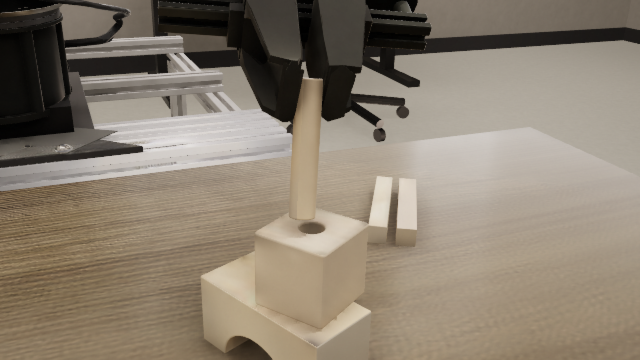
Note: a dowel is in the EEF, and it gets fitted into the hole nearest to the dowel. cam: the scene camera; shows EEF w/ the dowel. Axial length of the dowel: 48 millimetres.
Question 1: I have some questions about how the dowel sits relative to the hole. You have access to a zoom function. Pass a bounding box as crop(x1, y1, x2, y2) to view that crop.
crop(220, 120, 390, 290)
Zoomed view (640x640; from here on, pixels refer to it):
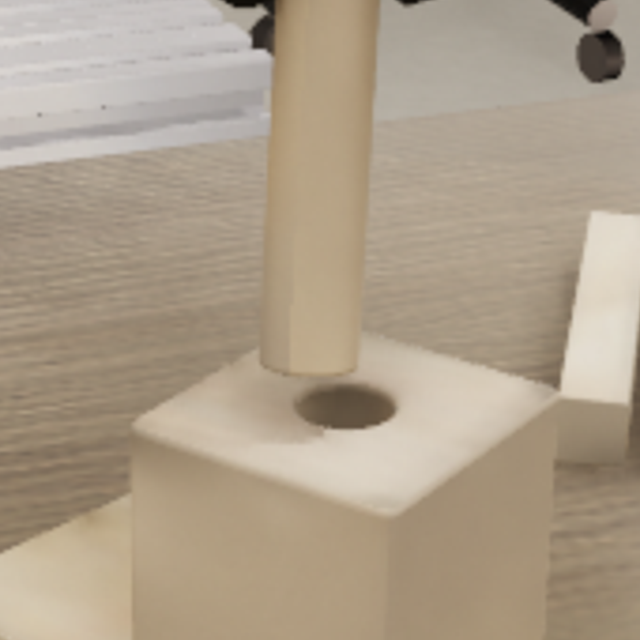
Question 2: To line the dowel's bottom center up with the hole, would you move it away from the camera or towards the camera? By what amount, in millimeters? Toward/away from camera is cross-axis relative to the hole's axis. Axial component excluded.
Away, 3.6 mm
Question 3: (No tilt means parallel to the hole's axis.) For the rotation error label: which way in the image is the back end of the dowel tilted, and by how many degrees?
Right, 2°
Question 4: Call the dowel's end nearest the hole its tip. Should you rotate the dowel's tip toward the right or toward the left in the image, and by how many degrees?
Toward the right, 2°
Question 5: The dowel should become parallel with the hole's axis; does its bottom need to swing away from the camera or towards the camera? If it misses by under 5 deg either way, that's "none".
Away
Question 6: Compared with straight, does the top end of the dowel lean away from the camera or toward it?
away
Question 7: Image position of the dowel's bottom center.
(308, 367)
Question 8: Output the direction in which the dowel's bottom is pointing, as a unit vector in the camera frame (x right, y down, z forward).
[-0.06, 0.98, 0.17]
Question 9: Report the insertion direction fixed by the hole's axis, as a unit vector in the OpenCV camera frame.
[-0.02, 0.92, 0.39]
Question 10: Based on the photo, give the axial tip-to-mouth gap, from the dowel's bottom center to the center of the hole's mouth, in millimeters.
5.6 mm
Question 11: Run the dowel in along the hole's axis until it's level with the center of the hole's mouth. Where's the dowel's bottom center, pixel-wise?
(307, 421)
